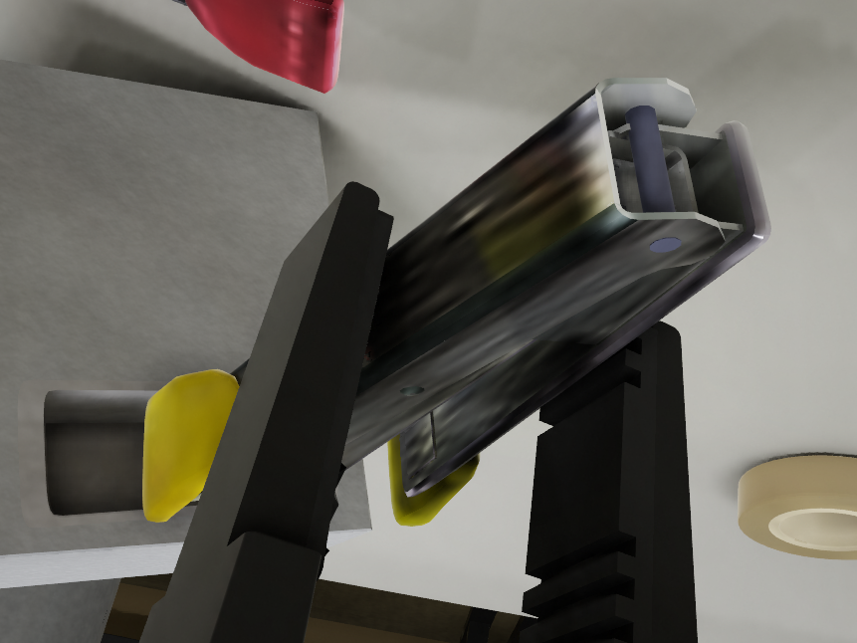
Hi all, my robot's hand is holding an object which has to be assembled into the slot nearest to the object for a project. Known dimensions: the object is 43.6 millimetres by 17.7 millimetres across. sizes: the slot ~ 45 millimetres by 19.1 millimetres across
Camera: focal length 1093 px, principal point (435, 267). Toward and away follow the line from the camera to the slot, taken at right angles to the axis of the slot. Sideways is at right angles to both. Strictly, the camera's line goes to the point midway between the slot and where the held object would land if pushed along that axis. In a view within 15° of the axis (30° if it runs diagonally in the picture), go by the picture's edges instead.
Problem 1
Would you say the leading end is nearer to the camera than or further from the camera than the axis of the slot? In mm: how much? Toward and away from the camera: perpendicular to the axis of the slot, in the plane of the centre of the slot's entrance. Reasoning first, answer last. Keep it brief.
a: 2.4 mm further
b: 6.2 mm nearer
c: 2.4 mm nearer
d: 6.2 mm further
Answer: Leading end at (289, 465), slot at (189, 448)
Gap along the axis ≈ 20.8 mm
Pushed straight in, it lands at (233, 496)
Its miss has a component of 13.9 px further from the camera
Scale that way ≈ 5.84 px/mm
Offset = 13.9 / 5.84 = 2.4 mm
Answer: a

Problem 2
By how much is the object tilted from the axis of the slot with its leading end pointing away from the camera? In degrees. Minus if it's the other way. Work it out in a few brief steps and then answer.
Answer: Leading end at (289, 465)
50 mm back along its center line: (453, 342)
If it were straight, that would be at (484, 360)
The difference has a component of 16.9 px nearer to the camera
At about 6.91 px/mm, that's 16.9 / 6.91 = 2.4 mm
Its tail end leans asin(2.4 / 50) = 3° that way, so its leading end points further from the camera
Answer: 3

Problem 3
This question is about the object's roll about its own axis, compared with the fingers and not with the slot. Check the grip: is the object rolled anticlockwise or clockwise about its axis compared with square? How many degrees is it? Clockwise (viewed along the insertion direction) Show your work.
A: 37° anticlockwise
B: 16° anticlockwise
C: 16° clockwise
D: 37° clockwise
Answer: Across its leading end, its midline runs from (288, 408) to (290, 526)
Square in the fingers, that would run from (303, 411) to (275, 523)
So it's rolled about 16° anticlockwise
Answer: B

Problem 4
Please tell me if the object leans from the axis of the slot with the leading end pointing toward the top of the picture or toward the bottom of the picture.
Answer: Down

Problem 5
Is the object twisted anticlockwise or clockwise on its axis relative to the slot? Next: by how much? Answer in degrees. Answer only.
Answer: 7° clockwise

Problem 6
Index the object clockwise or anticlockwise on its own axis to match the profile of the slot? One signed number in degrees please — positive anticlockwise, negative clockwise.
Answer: 7
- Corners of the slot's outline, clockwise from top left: (42, 389), (308, 391), (321, 501), (46, 516)
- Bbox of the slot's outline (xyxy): [42, 389, 321, 516]
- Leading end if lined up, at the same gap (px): (241, 413)
